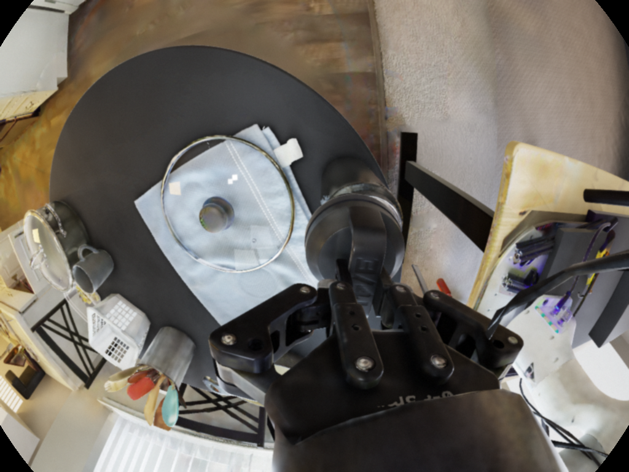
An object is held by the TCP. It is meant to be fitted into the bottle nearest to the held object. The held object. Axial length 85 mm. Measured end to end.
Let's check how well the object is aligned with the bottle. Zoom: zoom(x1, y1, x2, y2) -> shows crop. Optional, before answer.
zoom(250, 150, 440, 340)
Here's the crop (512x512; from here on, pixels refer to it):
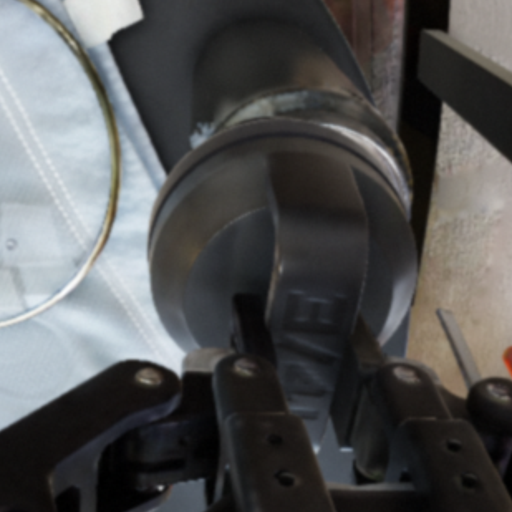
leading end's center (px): (272, 212)
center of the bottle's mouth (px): (309, 221)
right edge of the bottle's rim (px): (404, 195)
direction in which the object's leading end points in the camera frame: [0.05, -0.45, 0.89]
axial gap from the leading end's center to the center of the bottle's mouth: 7 mm
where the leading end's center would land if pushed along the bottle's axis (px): (270, 203)
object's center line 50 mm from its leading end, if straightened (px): (288, 289)
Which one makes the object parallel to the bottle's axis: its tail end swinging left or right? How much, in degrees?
right, 0.6 deg
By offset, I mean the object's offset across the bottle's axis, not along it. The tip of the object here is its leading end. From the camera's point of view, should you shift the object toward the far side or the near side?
The far side
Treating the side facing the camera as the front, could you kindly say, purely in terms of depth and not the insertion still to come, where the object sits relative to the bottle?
In front of it
